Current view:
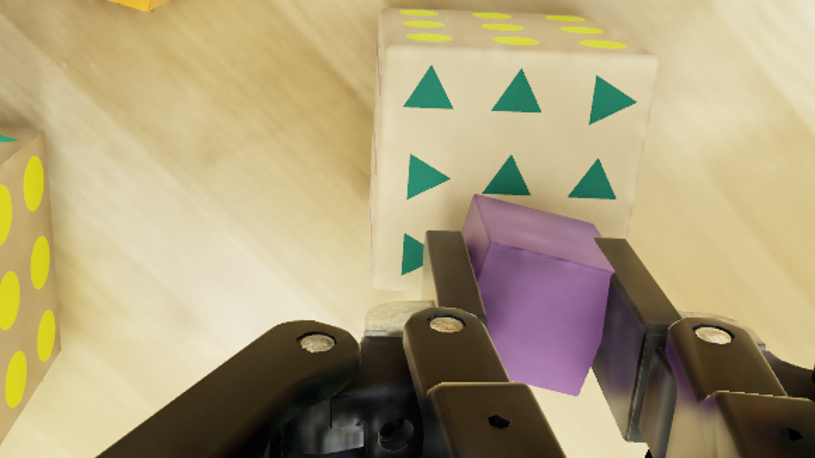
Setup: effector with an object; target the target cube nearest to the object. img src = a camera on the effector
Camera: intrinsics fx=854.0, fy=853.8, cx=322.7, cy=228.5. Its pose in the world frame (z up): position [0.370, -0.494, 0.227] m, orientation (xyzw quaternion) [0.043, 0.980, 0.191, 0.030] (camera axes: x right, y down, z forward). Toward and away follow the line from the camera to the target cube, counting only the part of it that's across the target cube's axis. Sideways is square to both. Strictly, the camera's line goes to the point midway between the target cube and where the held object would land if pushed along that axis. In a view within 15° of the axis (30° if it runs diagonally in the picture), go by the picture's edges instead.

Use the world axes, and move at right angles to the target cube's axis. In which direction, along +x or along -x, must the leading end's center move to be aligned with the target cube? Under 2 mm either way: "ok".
ok
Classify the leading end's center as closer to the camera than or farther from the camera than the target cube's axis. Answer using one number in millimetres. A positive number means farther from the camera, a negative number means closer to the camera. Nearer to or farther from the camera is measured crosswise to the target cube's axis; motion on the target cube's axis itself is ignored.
14.5
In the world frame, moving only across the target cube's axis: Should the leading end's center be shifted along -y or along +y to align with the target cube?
-y
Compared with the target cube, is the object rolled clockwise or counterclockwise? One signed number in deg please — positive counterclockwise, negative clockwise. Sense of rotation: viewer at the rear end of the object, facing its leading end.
-12.2
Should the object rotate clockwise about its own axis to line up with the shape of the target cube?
No
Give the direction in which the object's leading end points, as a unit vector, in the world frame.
[-0.01, 0.01, -1.00]
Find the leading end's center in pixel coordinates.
[513, 264]
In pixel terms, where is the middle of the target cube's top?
[508, 181]
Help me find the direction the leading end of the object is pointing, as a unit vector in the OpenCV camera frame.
[0.05, -0.37, 0.93]
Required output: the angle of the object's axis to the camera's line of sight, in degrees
25.9
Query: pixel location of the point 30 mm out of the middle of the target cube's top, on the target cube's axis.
[535, 237]
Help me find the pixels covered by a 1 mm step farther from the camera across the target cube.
4.5
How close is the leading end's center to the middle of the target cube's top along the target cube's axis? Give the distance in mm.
7.2 mm
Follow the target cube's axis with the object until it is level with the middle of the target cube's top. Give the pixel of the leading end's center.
[508, 250]
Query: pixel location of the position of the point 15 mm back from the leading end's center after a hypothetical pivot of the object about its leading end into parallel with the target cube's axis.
[526, 297]
